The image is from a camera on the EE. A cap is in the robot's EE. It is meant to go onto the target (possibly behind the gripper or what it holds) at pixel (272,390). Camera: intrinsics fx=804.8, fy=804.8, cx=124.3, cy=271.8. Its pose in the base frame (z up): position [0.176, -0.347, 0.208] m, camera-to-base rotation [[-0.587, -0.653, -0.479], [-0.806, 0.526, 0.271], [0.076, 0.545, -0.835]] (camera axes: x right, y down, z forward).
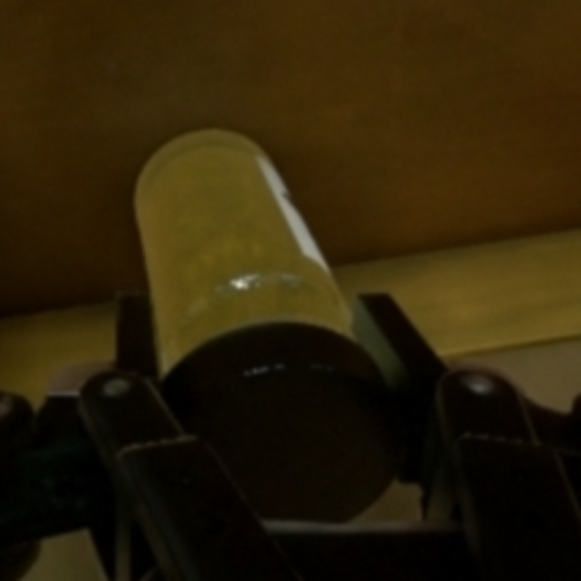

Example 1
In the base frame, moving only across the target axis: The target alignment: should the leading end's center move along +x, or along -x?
-x
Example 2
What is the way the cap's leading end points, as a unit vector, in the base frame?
[-0.01, -0.03, -1.00]
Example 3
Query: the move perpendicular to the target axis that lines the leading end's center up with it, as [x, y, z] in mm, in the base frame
[-7.7, -0.4, 0.0]
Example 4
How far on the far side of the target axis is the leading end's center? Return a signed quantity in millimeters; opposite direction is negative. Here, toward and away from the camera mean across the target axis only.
-7.2
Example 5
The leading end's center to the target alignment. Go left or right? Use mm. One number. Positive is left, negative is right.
-2.6
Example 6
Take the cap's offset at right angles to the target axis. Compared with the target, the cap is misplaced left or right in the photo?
Left
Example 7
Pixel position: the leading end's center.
[266, 415]
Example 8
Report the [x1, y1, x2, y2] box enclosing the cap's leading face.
[148, 321, 386, 496]
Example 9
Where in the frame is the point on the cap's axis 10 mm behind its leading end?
[277, 455]
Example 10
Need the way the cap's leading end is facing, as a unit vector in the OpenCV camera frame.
[-0.04, -0.55, 0.83]
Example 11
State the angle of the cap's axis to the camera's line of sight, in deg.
45
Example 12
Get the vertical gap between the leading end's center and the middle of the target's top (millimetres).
13.5
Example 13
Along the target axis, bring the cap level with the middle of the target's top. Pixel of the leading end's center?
[251, 368]
